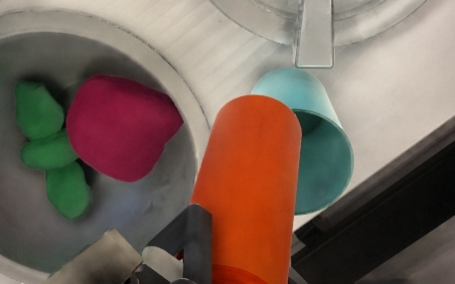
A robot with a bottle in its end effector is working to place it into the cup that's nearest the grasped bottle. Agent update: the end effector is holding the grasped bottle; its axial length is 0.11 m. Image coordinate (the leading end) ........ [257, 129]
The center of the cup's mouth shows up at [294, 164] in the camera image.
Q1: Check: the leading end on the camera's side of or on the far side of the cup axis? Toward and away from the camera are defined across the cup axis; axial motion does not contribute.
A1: Camera's side

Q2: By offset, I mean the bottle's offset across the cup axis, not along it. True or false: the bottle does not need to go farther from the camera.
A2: False

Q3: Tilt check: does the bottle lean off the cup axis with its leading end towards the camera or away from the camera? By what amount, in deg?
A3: Towards, 13.2°
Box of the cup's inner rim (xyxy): [238, 112, 350, 212]
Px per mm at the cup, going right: 2.5
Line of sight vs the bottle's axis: 37.5°
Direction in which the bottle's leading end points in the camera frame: [0.17, -0.54, 0.83]
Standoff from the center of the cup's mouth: 6.0 mm
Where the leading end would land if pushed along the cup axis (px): [257, 123]
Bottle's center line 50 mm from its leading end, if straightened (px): [256, 194]
